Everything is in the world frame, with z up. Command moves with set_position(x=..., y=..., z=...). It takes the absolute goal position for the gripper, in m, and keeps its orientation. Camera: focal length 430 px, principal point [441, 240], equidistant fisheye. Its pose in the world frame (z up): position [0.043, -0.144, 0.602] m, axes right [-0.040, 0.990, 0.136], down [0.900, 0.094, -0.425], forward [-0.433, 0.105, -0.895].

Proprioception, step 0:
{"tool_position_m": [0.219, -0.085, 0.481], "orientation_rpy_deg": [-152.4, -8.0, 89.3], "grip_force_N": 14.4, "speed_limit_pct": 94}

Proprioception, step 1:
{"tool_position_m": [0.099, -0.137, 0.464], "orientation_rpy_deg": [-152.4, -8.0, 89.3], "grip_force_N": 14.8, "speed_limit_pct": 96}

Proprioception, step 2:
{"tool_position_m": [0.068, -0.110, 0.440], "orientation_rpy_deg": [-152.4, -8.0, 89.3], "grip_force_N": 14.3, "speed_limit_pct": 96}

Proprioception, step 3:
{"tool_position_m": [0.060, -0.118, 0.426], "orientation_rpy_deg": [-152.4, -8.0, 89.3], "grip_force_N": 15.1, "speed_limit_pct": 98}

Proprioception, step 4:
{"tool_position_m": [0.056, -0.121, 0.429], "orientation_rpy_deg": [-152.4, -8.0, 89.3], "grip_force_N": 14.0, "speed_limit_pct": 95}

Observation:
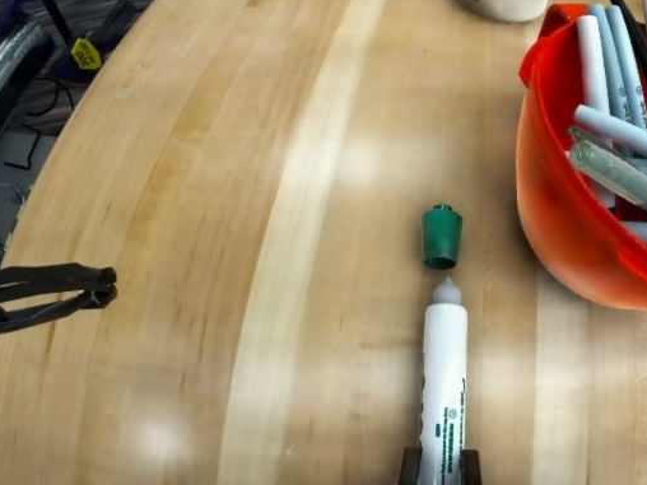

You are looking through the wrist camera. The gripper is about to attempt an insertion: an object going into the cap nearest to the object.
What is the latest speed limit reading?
95%
